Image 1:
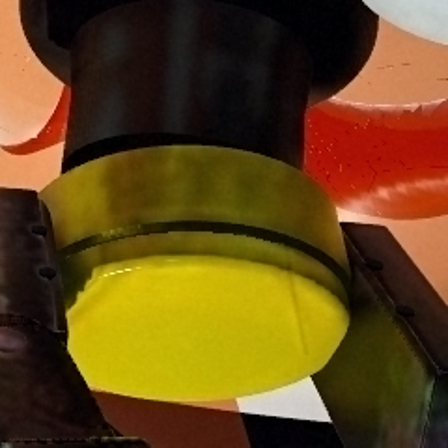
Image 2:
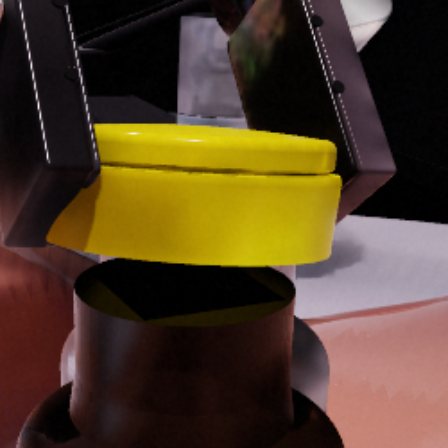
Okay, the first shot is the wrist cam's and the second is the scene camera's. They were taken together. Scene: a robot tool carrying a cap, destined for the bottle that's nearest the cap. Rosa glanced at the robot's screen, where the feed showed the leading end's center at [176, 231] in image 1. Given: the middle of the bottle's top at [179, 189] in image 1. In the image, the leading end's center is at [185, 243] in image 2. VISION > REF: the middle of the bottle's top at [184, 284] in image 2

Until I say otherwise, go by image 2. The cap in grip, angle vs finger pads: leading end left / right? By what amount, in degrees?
left, 1°
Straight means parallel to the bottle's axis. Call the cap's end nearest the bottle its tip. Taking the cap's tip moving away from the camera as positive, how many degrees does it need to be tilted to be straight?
10°
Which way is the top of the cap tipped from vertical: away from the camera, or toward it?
away
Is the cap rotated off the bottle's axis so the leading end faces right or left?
left
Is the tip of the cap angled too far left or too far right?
Too far left
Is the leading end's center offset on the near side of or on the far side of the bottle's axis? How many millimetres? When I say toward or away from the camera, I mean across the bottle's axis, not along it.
0 mm
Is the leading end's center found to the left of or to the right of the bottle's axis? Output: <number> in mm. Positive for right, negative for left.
0
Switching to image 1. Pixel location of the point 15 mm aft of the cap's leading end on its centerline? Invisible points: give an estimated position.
[186, 338]
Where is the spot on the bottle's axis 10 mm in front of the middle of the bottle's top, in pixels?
[173, 260]
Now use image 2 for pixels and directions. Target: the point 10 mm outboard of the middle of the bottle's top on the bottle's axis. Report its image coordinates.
[186, 216]
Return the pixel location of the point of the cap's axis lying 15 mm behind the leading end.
[193, 133]
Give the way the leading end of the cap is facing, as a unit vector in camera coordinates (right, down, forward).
[-0.05, 0.98, 0.21]
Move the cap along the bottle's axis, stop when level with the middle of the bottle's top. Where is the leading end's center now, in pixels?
[184, 284]
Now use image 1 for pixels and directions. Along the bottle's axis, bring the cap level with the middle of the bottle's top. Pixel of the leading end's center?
[180, 189]
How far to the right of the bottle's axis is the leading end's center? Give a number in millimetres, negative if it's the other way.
0
